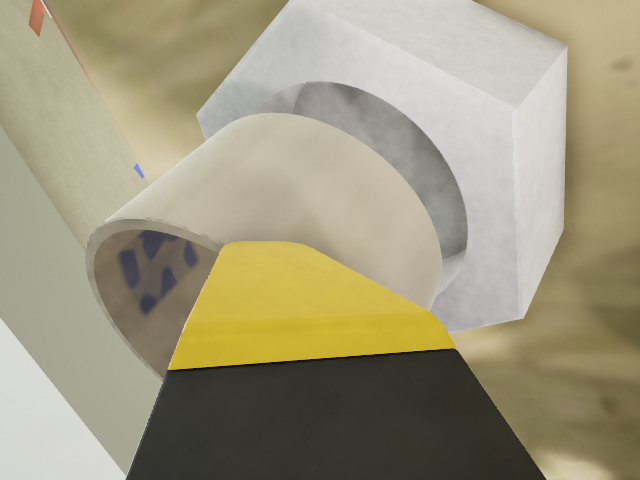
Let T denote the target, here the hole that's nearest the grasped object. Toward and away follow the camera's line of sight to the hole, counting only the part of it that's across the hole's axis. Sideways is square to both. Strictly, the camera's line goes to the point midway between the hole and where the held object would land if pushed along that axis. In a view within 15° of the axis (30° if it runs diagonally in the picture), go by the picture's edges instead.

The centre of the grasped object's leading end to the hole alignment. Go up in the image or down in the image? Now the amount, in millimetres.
0 mm
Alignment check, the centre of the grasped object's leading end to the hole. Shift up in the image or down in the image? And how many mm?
0 mm
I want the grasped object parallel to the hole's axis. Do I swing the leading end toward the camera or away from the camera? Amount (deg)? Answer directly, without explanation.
Toward, 1°
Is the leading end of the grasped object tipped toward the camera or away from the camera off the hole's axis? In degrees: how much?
Away, 1°
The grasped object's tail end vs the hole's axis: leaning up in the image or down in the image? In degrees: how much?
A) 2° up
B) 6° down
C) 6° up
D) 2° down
B
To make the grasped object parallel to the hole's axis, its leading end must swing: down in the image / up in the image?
Down
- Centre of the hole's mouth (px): (343, 207)
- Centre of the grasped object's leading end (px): (310, 237)
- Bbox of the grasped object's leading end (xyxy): [199, 112, 442, 333]
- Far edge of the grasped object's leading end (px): (258, 288)
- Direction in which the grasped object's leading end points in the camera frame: [0.46, -0.60, 0.65]
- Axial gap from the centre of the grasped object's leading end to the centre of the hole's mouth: 19 mm
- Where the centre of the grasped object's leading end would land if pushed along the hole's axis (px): (342, 206)
